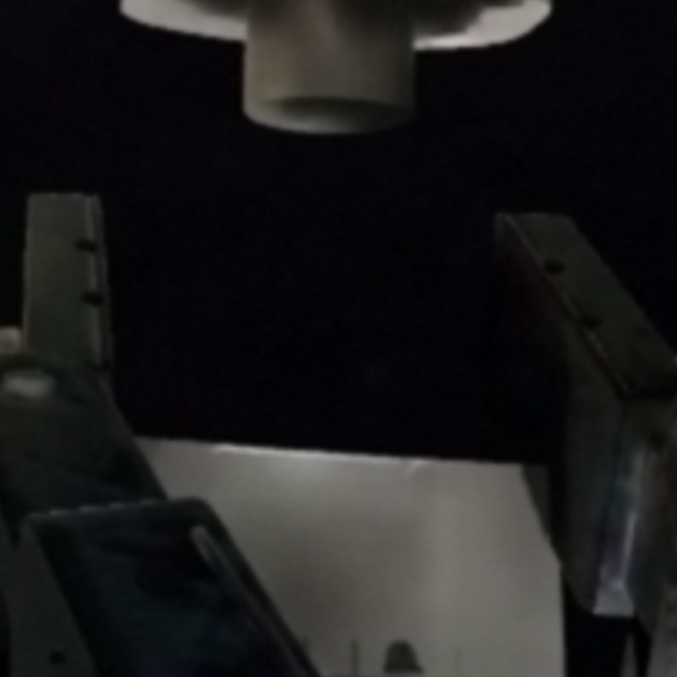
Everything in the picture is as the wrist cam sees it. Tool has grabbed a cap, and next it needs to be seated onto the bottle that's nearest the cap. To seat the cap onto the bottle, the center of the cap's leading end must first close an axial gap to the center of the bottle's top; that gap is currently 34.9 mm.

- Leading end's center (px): (303,448)
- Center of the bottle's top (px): (328,116)
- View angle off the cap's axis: 89.5°
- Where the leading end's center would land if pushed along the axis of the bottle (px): (308,96)
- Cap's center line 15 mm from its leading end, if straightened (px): (301,614)
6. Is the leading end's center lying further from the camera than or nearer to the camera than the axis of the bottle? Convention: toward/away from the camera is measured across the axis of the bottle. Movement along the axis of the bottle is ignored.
Nearer
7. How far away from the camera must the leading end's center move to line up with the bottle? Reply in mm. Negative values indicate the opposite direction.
9.4
